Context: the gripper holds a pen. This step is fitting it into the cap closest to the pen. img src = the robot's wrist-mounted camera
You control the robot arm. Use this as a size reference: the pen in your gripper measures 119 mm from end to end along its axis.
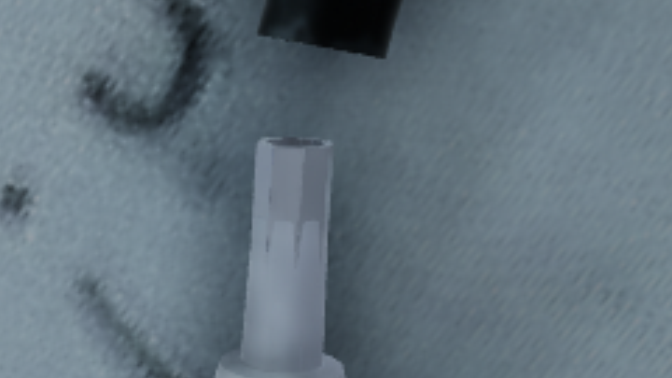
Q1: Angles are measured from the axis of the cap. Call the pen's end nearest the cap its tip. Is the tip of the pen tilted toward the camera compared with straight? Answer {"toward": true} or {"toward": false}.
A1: {"toward": true}
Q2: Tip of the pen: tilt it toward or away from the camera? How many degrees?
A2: Away, 4°
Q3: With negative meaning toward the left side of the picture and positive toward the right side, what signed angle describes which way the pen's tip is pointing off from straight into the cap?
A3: -10°
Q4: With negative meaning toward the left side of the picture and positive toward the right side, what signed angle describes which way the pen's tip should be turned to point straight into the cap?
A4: +10°
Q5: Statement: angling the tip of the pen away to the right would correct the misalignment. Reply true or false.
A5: true
